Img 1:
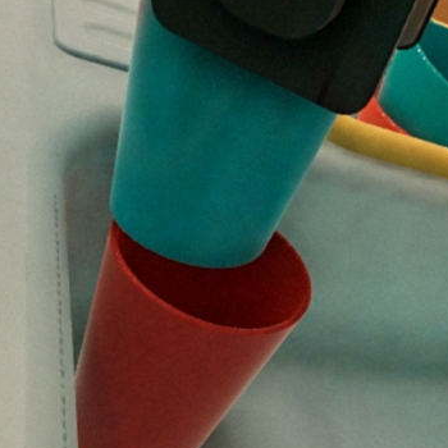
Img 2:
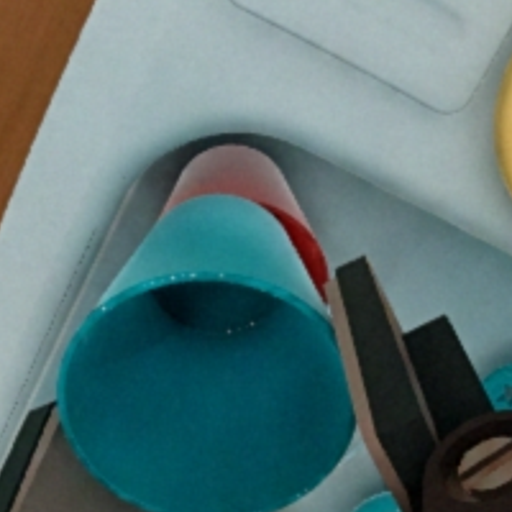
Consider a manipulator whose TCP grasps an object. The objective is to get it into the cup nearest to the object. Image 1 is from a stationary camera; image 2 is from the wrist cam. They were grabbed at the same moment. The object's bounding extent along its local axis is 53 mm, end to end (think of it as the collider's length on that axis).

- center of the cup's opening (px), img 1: (217, 255)
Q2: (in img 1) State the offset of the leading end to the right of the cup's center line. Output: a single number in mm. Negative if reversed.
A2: -7.6
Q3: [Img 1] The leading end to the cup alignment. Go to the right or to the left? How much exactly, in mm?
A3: right, 7.6 mm
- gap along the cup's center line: 3.5 mm
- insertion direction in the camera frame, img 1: [-0.46, 0.75, 0.48]
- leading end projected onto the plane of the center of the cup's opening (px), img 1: (184, 233)
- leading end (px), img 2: (218, 266)
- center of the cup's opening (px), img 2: (232, 290)
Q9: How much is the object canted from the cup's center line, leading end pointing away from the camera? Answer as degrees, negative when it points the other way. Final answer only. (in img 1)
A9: -3
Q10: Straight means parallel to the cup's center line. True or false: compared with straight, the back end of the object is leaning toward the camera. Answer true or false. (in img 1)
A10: false
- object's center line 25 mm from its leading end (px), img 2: (214, 321)
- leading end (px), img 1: (190, 219)
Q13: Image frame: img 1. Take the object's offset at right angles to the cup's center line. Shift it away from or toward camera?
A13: Toward
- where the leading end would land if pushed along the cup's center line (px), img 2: (218, 258)
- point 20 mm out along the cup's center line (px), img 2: (232, 341)
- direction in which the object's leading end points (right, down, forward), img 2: [0.05, -0.26, 0.96]
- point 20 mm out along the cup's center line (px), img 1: (256, 176)
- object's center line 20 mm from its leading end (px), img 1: (221, 131)
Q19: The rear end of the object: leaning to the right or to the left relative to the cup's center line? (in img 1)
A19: left
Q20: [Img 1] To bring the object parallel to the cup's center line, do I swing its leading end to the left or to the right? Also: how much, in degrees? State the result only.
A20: left, 5°
